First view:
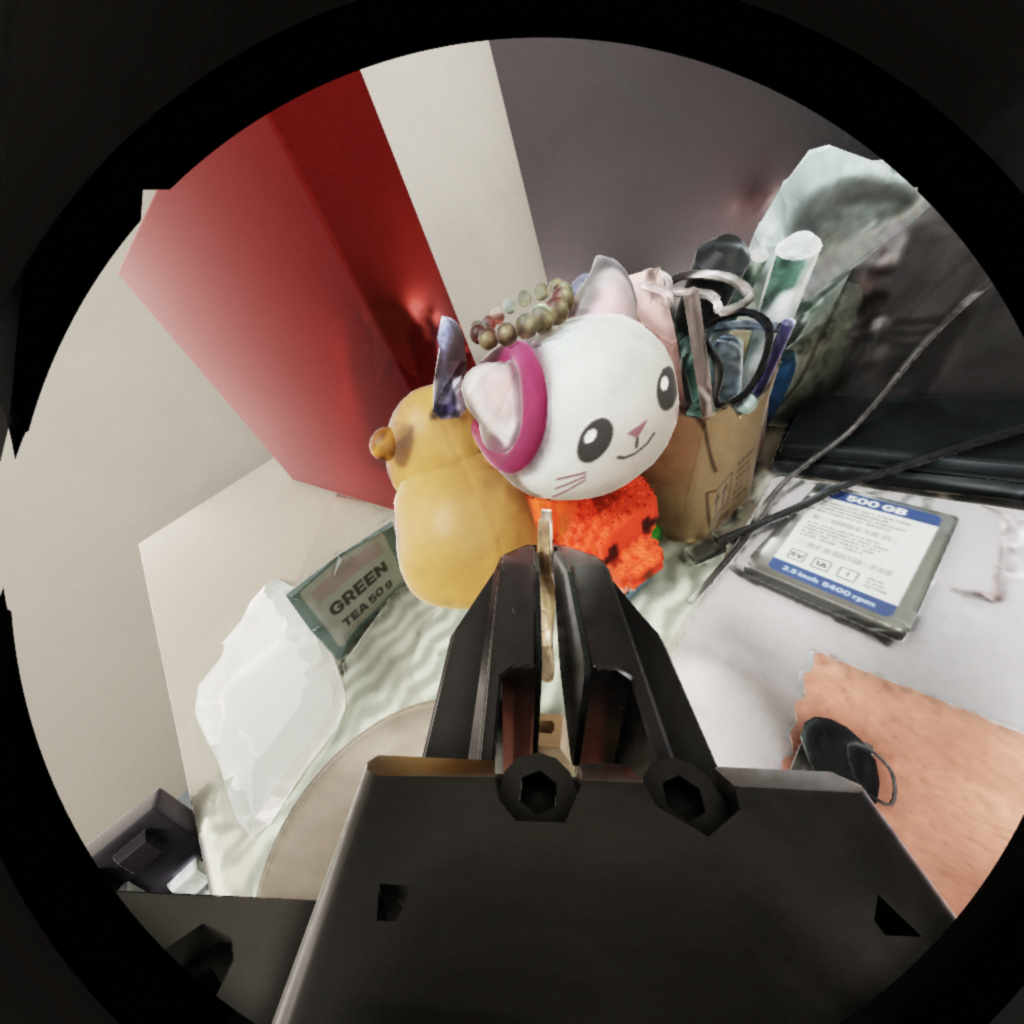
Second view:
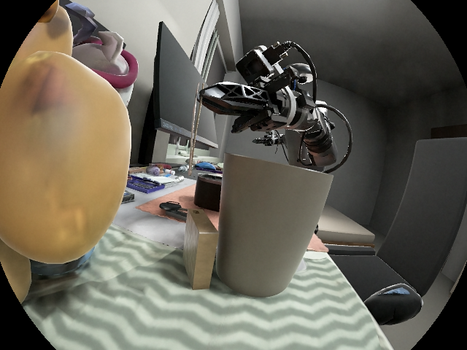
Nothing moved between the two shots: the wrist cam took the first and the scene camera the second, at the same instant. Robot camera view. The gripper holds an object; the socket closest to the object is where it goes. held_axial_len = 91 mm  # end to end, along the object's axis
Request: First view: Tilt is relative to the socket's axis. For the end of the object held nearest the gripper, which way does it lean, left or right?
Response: right

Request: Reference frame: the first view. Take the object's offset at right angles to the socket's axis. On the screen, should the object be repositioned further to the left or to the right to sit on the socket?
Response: It should be repositioned further to the left.

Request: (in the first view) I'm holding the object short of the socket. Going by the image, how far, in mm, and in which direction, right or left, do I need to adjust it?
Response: 8.7 mm, left

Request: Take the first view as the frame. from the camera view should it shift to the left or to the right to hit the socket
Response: to the left

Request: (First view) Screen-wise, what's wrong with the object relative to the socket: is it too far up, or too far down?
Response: It's too far up on the screen.

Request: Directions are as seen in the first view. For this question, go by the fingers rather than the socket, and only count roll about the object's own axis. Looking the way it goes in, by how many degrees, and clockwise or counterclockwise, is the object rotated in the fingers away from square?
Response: It's rotated 11° clockwise away from square.
